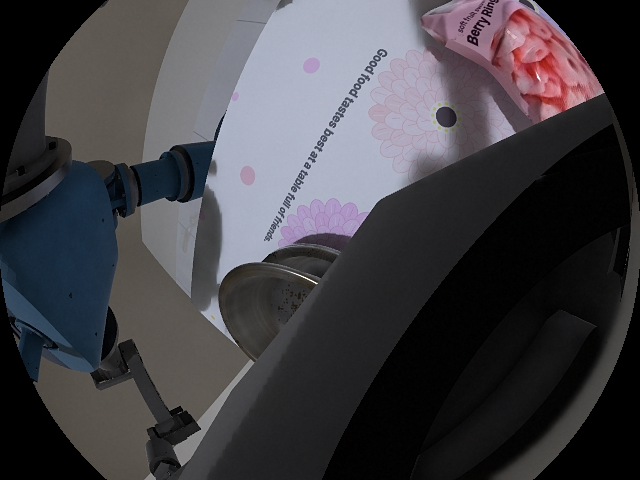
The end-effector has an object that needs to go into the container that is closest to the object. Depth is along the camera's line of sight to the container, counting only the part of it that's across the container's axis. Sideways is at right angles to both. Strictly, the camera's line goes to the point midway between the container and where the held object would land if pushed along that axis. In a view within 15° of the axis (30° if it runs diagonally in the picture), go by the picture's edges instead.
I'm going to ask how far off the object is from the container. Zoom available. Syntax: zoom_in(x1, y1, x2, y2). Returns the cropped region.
zoom_in(220, 170, 490, 440)
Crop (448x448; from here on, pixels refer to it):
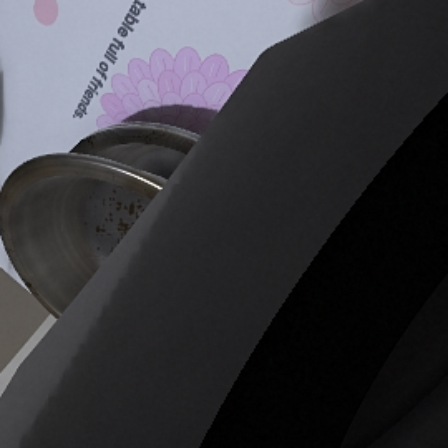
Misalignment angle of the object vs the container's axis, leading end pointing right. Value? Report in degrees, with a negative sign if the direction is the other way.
-0.4
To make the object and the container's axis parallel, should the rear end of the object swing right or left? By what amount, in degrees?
Left, 0.4 degrees
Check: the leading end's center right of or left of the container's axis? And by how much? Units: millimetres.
Left, 7 mm
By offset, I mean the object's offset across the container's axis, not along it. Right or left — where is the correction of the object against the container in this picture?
Right
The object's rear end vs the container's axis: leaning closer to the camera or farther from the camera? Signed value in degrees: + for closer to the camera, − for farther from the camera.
0.2
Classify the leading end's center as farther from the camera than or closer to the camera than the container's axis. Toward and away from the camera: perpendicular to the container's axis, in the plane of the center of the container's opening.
Closer
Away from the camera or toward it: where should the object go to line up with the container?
Away from it
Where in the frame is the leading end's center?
(150, 239)
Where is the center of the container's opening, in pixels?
(159, 243)
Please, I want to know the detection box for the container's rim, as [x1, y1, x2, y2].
[65, 143, 272, 315]
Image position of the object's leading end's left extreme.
(89, 199)
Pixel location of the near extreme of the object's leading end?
(180, 191)
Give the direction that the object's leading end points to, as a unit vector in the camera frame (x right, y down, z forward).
[0.38, -0.38, 0.85]
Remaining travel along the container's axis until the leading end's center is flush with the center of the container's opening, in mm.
7 mm
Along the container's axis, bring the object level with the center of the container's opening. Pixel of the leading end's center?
(154, 232)
